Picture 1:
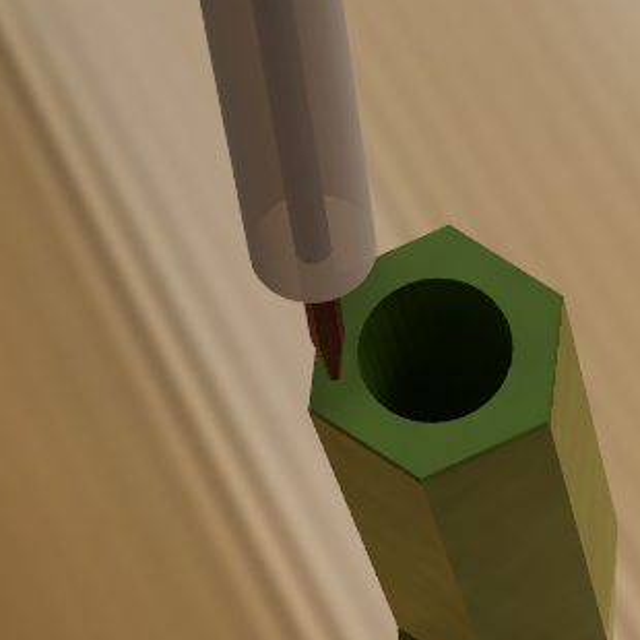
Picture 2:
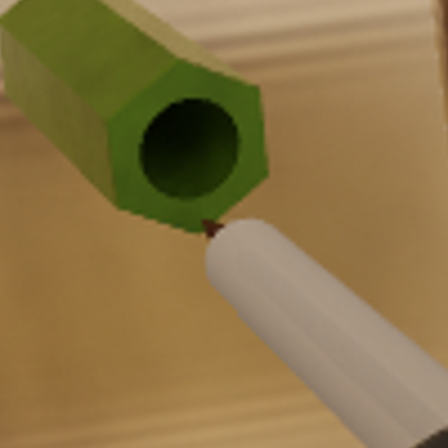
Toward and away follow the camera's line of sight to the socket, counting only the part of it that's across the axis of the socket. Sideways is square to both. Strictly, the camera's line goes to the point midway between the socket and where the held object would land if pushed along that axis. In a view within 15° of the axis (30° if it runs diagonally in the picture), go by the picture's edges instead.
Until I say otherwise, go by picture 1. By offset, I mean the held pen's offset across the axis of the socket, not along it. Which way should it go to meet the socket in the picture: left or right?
Right

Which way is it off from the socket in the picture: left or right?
Left

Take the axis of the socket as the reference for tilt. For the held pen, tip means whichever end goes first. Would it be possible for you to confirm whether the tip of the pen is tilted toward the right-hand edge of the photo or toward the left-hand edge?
It is tilted toward the left-hand edge.

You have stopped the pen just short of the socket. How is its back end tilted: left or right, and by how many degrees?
Right, 6°

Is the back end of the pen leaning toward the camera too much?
No

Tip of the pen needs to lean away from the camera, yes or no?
Yes

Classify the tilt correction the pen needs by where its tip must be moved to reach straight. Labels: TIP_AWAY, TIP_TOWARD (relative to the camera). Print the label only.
TIP_AWAY
